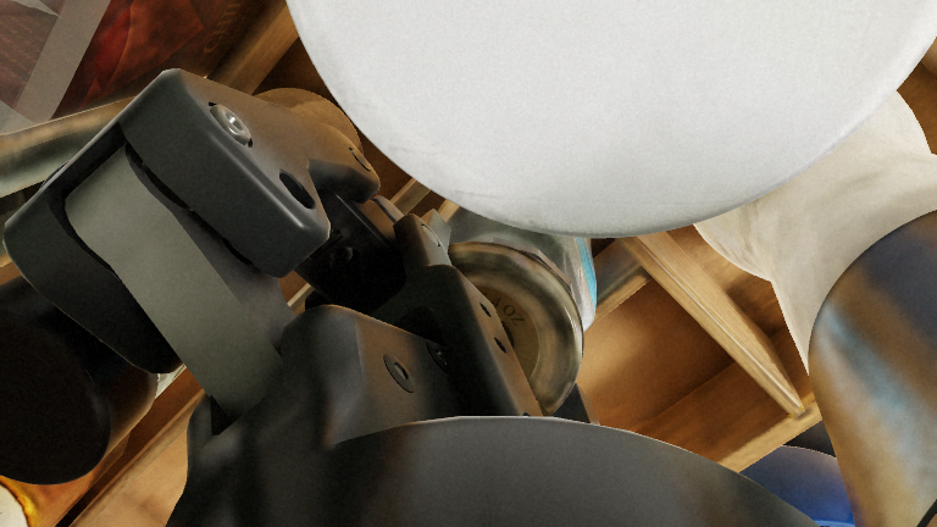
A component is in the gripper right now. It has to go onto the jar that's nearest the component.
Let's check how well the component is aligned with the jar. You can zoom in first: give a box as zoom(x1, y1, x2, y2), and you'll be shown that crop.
zoom(310, 137, 700, 527)
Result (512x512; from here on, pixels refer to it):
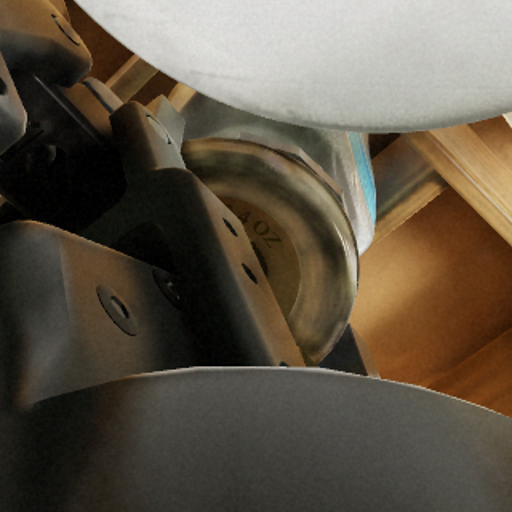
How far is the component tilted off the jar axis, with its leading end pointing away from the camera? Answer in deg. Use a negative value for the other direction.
3.5
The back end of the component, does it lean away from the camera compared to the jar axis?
No
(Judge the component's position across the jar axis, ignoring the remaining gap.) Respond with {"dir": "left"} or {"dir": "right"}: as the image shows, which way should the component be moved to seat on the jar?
{"dir": "right"}
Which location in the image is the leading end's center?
(222, 265)
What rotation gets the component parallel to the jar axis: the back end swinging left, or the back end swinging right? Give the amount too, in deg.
Left, 0.3°
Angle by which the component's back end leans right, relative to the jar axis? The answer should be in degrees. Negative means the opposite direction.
0.3
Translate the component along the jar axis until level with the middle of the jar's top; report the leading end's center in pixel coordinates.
(228, 243)
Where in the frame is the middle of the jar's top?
(239, 245)
